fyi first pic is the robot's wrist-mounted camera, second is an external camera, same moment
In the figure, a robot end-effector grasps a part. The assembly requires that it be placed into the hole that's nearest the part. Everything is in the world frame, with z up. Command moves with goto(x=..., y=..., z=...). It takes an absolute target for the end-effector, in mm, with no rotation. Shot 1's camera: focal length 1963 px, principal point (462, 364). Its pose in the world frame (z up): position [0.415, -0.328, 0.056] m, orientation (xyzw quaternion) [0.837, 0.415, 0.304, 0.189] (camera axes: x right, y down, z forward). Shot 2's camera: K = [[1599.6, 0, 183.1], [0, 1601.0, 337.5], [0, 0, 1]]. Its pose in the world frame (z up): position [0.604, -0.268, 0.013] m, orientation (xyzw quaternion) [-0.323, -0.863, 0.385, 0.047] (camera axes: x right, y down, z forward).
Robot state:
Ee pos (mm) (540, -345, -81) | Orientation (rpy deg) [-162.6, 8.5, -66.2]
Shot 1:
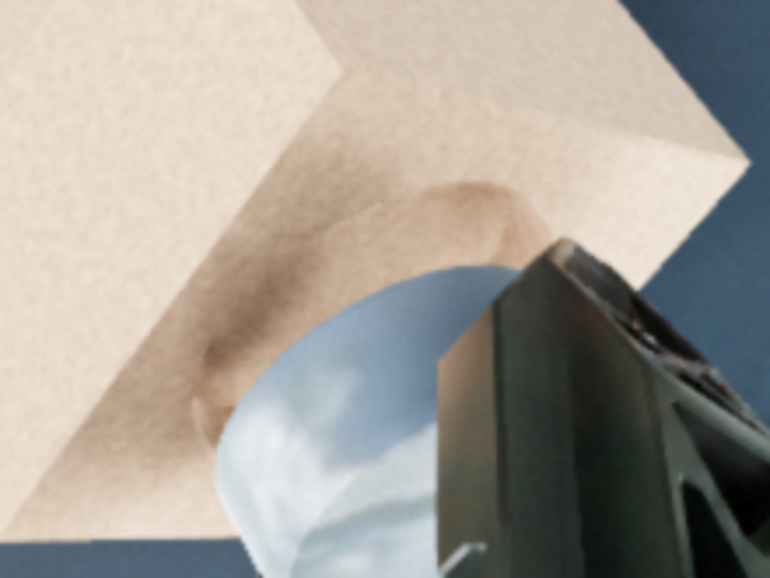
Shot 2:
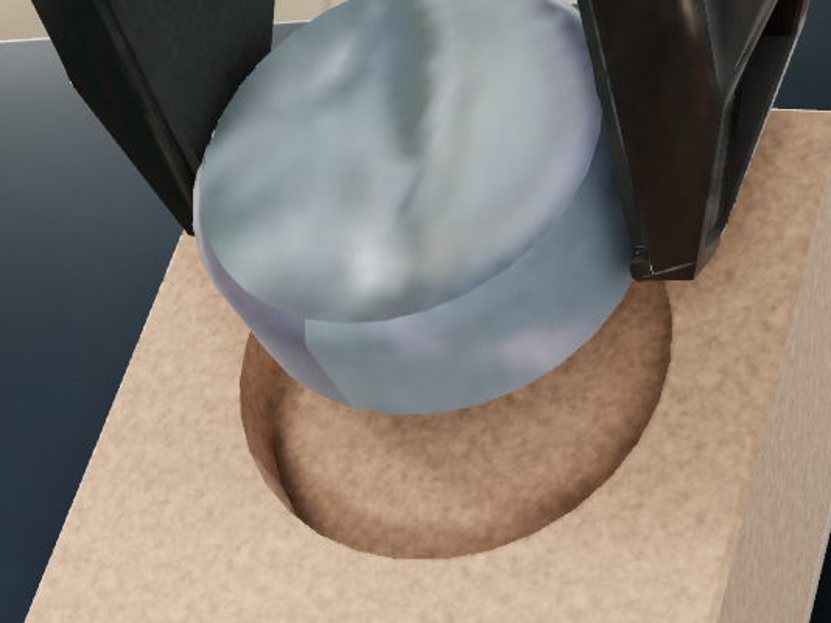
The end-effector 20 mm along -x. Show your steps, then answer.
Now at (540, -345, -81)
Move by (-20, 0, 0)
x: 540 - 20 = 520
y: -345 + 0 = -345
z: -81 + 0 = -81
Final answer: goto(x=520, y=-345, z=-81)

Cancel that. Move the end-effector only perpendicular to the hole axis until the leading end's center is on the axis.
goto(x=546, y=-343, z=-83)

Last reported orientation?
[-162.6, 8.5, -66.2]
